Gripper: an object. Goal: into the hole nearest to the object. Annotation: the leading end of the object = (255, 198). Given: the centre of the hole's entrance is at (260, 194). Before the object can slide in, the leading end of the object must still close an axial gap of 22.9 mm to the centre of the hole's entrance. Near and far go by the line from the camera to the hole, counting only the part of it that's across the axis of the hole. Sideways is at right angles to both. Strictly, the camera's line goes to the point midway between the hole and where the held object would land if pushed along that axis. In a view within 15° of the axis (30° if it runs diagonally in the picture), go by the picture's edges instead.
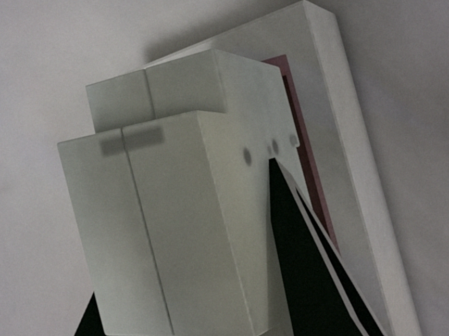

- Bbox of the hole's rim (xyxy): [182, 59, 348, 313]
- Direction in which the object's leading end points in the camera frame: [0.44, -0.13, 0.89]
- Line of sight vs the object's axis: 25°
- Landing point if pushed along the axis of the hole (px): (283, 182)
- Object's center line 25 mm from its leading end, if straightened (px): (212, 221)
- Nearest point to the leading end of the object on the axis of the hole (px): (229, 210)
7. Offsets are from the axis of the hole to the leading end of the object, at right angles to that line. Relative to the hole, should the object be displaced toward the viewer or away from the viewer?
Away from the viewer
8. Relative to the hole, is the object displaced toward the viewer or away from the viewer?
Toward the viewer
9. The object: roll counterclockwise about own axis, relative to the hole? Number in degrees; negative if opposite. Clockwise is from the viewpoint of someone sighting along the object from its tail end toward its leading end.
0
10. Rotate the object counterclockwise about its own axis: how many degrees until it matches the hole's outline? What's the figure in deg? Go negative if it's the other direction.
0
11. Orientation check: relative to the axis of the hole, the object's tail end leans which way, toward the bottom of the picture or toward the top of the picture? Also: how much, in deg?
1° down
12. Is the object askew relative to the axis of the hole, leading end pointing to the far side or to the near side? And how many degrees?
1° to the far side
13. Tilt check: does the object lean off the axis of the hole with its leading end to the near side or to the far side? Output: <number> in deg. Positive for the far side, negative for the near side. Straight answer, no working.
1
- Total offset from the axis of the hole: 0.90 cm
